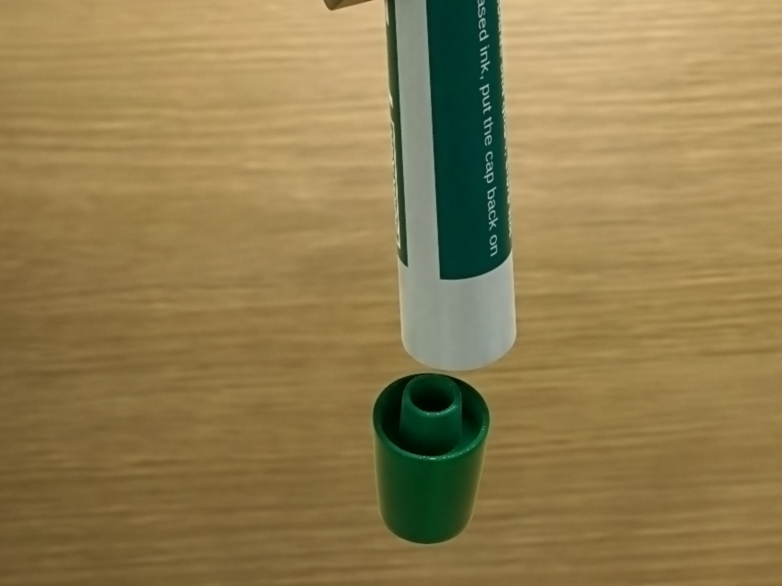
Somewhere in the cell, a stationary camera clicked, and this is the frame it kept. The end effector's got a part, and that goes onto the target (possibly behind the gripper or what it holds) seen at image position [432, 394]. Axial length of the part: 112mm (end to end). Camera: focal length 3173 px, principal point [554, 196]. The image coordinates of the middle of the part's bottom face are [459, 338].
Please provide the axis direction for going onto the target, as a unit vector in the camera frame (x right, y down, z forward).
[-0.06, 0.71, 0.70]
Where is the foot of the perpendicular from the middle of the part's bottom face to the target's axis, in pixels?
[433, 376]
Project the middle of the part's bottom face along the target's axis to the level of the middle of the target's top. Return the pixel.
[458, 356]
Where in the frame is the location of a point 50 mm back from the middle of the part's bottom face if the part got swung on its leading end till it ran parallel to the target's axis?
[472, 109]
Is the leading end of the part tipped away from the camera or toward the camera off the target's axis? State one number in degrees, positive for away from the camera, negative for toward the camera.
-11
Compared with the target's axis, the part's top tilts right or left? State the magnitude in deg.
Left, 5°
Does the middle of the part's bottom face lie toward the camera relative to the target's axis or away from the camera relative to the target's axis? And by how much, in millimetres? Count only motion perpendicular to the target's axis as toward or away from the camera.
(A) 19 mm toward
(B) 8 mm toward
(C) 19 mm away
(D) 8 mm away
D
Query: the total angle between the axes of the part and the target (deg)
12°
